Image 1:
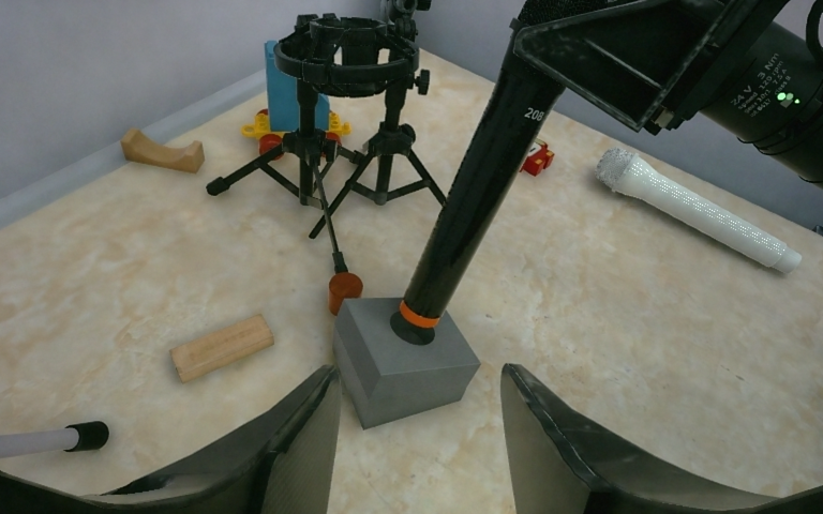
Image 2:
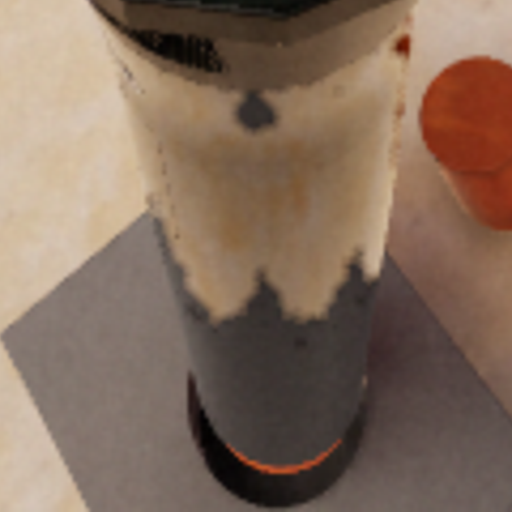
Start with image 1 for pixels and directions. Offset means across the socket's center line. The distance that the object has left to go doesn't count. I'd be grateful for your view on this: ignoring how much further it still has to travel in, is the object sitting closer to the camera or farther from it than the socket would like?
farther
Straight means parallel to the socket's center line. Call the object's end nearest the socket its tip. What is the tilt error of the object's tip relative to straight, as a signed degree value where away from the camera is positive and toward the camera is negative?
-3.6°
